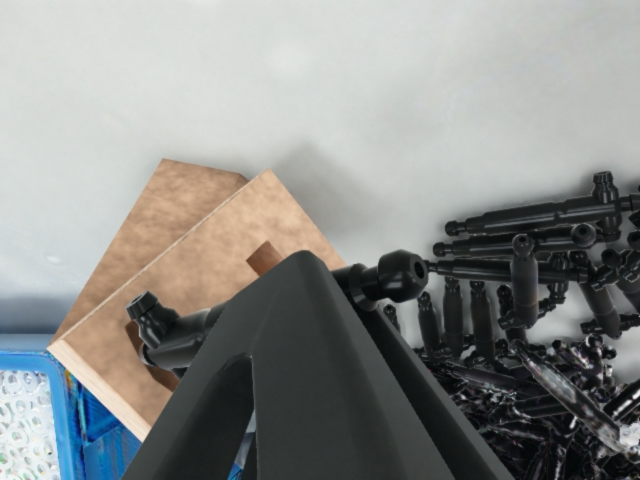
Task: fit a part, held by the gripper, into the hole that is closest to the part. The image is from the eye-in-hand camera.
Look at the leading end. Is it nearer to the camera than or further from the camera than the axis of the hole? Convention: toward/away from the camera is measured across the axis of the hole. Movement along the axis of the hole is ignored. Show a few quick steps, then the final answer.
Leading end at (150, 352), hole at (175, 356)
Gap along the axis ≈ 20.0 mm
Pushed straight in, it lands at (124, 357)
Its miss has a component of 50.8 px nearer to the camera
Scale that way ≈ 4.59 px/mm
Offset = 50.8 / 4.59 = 11.1 mm
Answer: Nearer

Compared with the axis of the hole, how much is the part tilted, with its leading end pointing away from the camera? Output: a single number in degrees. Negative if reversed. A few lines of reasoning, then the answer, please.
If it were straight, the part would be seen about 16° from end-on
It's seen about 30° from end-on
Its tail end leans 30 - 16 = 14° further from the camera, so its leading end points nearer to the camera
Answer: -14

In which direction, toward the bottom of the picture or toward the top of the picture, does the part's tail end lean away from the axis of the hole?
Up
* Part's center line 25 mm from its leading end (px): (233, 326)
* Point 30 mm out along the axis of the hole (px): (229, 348)
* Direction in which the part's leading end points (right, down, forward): [-0.73, 0.30, 0.61]
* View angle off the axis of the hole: 18 deg
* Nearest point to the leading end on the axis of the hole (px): (208, 351)
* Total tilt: 14 deg
